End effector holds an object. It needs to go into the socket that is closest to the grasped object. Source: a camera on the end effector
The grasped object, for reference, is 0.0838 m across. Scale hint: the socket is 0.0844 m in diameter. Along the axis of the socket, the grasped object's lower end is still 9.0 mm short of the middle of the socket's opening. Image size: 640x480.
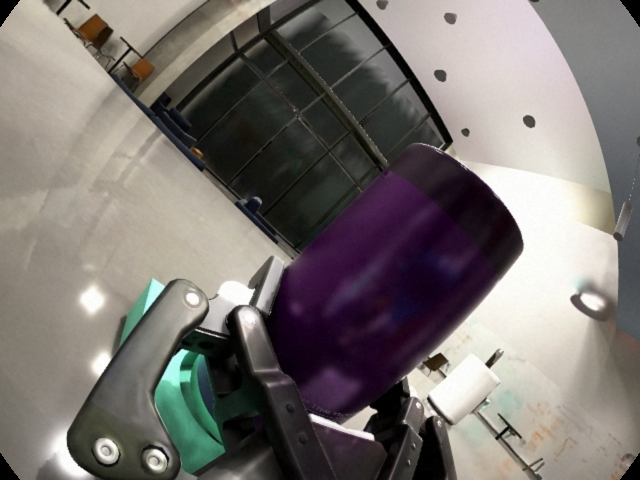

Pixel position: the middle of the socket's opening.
(238, 397)

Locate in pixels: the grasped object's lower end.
(253, 397)

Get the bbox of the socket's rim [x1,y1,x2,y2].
[179, 345, 288, 457]

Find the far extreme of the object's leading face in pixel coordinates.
(284, 371)

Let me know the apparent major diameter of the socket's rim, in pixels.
135

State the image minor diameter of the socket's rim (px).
80

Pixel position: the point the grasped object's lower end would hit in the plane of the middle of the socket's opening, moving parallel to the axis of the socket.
(244, 404)

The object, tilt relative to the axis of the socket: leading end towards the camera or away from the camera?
away

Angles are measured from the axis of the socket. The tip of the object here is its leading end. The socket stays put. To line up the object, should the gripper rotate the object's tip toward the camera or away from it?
Rotate the tip 12° toward the camera.

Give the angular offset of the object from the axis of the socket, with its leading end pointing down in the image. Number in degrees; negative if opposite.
-1

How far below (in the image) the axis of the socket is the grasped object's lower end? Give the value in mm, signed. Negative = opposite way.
5.6
